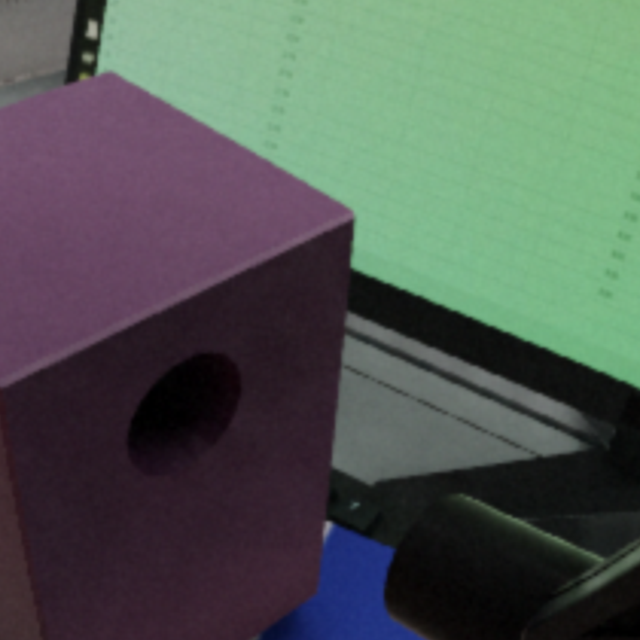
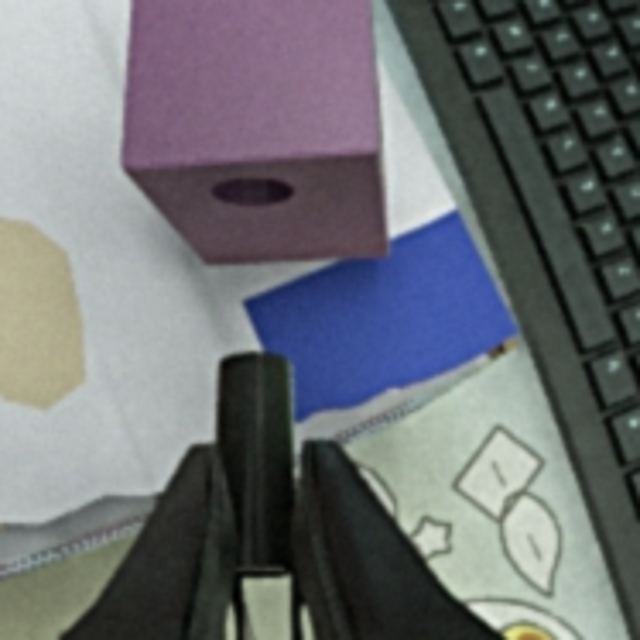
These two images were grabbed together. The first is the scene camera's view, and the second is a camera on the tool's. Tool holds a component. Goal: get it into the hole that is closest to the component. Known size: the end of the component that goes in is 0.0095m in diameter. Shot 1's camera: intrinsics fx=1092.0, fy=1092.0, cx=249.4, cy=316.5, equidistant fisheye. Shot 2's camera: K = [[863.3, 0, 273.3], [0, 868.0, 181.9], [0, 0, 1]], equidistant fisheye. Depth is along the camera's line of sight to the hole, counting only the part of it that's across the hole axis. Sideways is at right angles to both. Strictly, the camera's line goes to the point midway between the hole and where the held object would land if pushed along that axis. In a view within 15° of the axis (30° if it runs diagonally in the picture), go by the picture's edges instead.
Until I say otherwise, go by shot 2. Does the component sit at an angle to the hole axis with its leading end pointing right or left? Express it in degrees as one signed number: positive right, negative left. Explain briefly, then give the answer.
Leading end at [254, 364]
20 mm back along its center line: [255, 527]
If it were straight, that would be at [255, 529]
The difference has a component of 0.9 px left
At about 8.66 px/mm, that's 0.9 / 8.66 = 0.1 mm
Its rear end leans asin(0.1 / 20) = 0° that way
Answer: 0

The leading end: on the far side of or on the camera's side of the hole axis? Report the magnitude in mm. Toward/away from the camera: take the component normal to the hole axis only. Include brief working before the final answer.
Shot 2: leading end at [254, 364], hole at [253, 192]
Shot 1: leading end at [431, 559], hole at [186, 416]
Let g be the gap along the axis, d the offset away from shot 2's camera, and s the offset to the right in shot 2
s ≈ 0.1 mm
In shot 2 it looks 20.8 mm out along the axis: 0.94 g + 0.34 d = 20.8
In shot 1 it looks -2.9 mm across the axis (down is positive): 0.69 d - 0.73 s = -2.9
Solving: g = 23.6 mm, d = -4.1 mm
Answer: Camera's side, 4.1 mm

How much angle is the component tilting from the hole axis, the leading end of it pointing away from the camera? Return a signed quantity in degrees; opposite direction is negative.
12
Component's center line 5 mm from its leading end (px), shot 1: [495, 593]
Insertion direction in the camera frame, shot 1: [-0.65, -0.47, 0.59]
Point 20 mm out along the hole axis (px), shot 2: [253, 341]
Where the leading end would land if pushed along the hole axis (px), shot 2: [253, 181]
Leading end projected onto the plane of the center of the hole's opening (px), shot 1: [193, 369]

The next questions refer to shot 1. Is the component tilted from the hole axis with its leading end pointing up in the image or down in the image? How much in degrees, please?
Down, 8°

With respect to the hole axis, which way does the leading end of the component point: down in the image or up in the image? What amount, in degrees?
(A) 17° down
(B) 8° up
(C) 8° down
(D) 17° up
C

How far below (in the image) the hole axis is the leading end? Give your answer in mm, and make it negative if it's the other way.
-3.0

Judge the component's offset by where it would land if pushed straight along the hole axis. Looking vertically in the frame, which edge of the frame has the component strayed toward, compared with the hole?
The top edge
